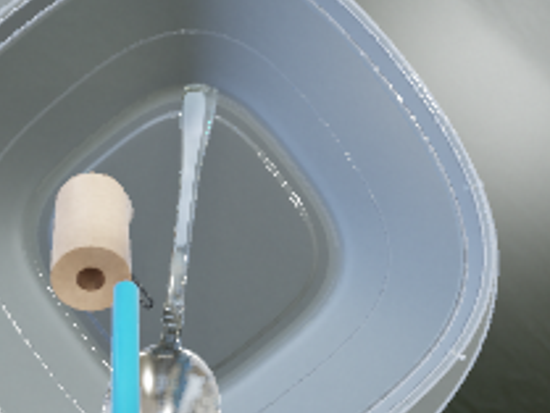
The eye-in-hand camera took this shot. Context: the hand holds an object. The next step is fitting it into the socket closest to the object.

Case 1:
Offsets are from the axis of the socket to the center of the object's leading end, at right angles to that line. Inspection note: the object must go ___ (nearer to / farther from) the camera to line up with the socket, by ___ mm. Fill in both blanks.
Farther from, 2.0 mm

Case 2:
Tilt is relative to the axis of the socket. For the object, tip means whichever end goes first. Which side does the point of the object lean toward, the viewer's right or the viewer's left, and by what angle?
The viewer's right, 2°

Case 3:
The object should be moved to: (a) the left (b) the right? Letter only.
a

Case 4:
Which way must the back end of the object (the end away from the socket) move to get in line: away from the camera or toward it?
Toward it

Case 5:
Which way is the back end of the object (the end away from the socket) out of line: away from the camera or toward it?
Away from the camera
